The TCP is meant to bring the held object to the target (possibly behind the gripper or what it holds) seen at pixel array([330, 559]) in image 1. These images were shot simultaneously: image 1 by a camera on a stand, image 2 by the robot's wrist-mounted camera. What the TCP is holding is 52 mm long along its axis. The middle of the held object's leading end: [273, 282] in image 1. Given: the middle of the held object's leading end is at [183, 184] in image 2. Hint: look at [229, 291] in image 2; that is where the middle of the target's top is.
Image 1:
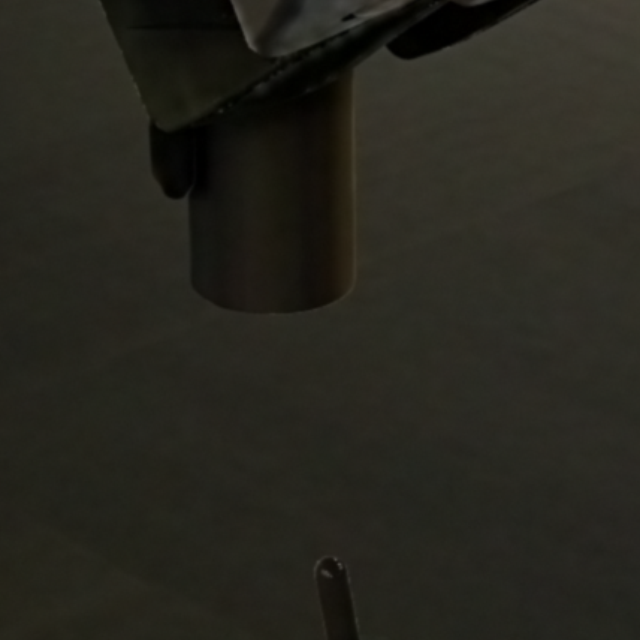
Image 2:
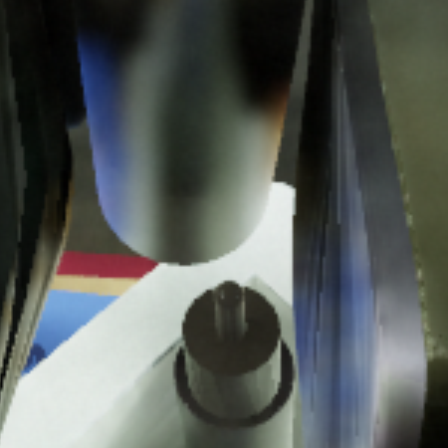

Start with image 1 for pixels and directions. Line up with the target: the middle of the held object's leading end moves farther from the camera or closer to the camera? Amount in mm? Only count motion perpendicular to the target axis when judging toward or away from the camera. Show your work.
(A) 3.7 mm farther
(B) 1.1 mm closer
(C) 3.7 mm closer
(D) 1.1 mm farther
Image 1: lower end at [273, 282], target at [330, 559]
Image 2: lower end at [183, 184], target at [229, 291]
Let g be the gap along the axis, d the offset away from image 1's camera, and s the offset to the right in image 1
s ≈ -4.0 mm
In image 1 it looks 20.9 mm out along the axis: 0.88 g + 0.48 d = 20.9
In image 2 it looks 7.4 mm out along the axis: 0.24 g + 0.76 d - 0.6 s = 7.4
Solving: g = 24.4 mm, d = -1.1 mm
Answer: D

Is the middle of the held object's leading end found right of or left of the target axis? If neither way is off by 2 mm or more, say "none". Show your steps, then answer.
Lower end at [273, 282], target at [330, 559]
Gap along the axis ≈ 24.5 mm
Pushed straight on, it lands at [279, 568]
Its miss has a component of 50.9 px left
Scale that way ≈ 12.81 px/mm
Offset = 50.9 / 12.81 = 4.0 mm
Answer: Left
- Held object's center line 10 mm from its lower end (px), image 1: [270, 158]
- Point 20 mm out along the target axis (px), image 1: [326, 329]
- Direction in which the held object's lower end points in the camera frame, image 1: [-0.03, 0.88, 0.48]
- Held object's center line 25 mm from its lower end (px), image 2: [186, 38]
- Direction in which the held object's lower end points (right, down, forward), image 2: [0.03, 0.37, 0.93]
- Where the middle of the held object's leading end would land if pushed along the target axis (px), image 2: [186, 271]

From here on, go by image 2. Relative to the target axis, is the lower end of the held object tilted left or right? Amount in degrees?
Left, 1°

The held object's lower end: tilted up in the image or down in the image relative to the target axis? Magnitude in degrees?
Down, 1°

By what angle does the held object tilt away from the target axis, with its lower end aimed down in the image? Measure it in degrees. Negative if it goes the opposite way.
1
